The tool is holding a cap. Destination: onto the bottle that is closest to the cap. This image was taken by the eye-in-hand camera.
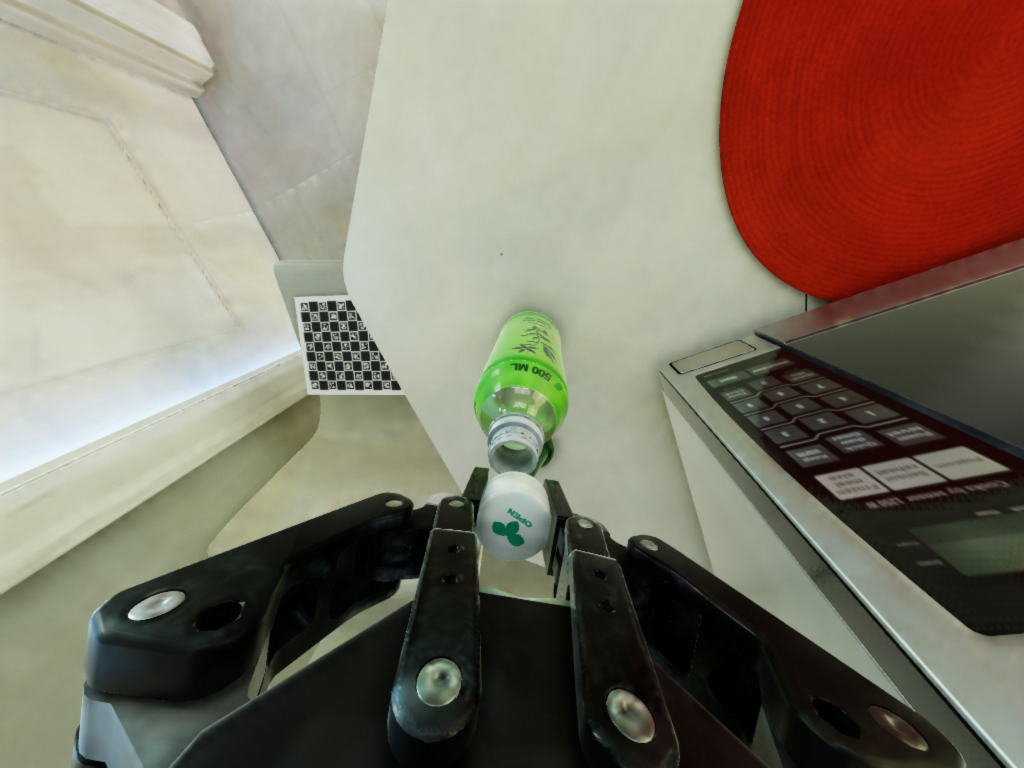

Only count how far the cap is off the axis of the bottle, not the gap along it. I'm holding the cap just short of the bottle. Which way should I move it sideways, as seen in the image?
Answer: Left.
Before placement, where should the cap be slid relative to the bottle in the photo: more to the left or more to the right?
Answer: It should be slid more to the left.
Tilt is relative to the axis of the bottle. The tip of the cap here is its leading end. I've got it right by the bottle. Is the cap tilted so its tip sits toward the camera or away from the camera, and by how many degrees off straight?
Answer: Tip away from the camera, 20°
